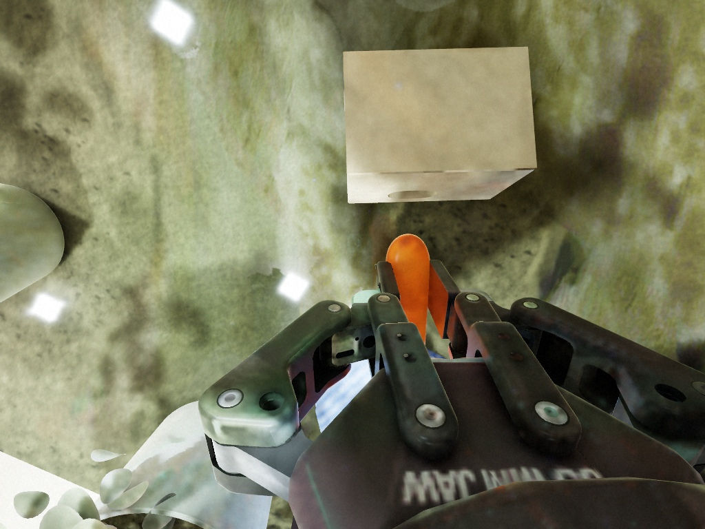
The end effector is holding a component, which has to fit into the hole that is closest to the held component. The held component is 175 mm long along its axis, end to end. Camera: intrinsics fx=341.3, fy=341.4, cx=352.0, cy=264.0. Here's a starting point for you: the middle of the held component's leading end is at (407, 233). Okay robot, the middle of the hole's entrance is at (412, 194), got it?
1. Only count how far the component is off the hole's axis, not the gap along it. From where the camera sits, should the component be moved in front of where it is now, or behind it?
in front
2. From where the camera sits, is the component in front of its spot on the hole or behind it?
behind
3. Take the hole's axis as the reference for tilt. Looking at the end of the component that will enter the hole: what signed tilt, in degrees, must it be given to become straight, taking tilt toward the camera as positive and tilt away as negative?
-5°
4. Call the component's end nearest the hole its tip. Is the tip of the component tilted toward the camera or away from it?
toward
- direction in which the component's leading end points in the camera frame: [-0.04, -1.00, -0.01]
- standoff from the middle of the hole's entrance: 16 mm
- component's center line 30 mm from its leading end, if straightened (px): (409, 295)
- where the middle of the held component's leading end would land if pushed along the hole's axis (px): (405, 202)
